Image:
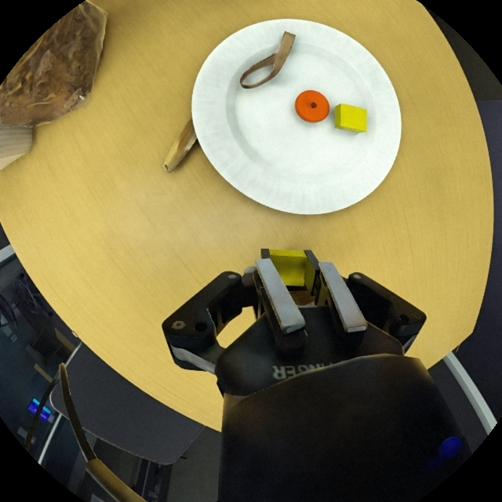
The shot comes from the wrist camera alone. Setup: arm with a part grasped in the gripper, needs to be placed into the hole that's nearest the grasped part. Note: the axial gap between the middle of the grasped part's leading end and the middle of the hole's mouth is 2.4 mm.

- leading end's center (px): (284, 281)
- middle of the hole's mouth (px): (295, 286)
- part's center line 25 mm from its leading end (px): (287, 255)
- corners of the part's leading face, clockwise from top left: (266, 277), (302, 279), (303, 286), (265, 284)
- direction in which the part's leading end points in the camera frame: [-0.02, 0.92, 0.39]
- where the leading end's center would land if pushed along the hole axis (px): (284, 284)
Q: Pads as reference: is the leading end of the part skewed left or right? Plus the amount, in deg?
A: 0°
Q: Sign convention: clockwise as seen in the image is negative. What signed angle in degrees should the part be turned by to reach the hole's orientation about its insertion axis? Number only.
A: 6
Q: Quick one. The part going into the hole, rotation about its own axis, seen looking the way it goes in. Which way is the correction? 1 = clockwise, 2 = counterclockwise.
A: 2
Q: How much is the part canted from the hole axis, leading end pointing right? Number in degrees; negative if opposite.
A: 0
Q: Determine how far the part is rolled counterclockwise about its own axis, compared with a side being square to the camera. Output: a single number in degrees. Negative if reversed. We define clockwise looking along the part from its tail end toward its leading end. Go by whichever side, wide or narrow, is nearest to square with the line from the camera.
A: 6
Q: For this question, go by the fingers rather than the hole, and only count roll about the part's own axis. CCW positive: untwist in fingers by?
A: +6°
